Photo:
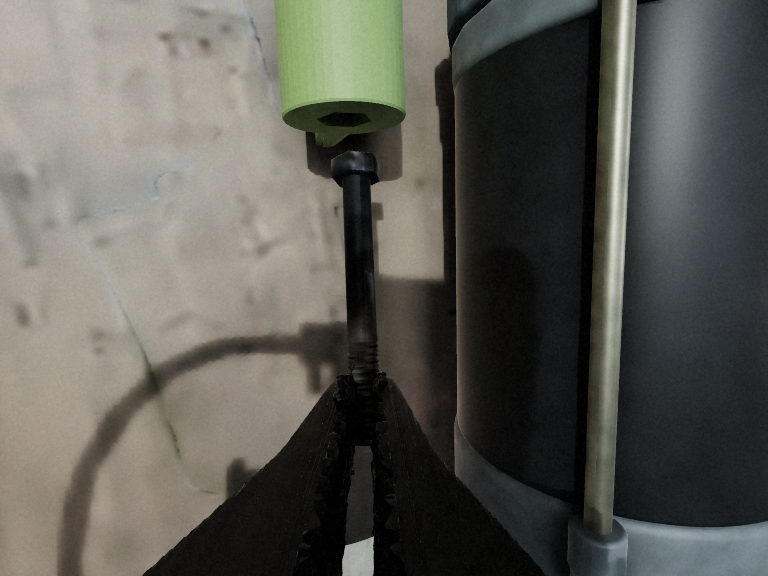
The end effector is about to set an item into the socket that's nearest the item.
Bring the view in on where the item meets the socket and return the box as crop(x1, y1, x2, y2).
crop(220, 60, 510, 350)
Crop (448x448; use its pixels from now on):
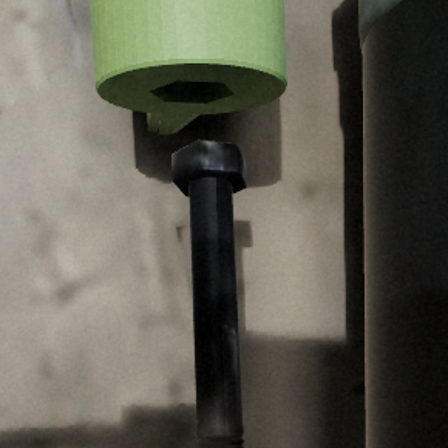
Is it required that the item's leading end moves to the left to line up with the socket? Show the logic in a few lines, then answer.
Leading end at [209, 155], socket at [192, 92]
Gap along the axis ≈ 10.5 mm
Pushed straight in, it lands at [206, 92]
Its miss has a component of 13.7 px to the right
Scale that way ≈ 5.91 px/mm
Offset = 13.7 / 5.91 = 2.3 mm
Answer: Yes
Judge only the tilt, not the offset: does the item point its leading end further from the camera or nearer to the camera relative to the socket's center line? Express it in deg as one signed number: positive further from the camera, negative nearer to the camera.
+16
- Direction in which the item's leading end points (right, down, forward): [-0.05, -0.99, 0.16]
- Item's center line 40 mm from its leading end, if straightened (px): [219, 385]
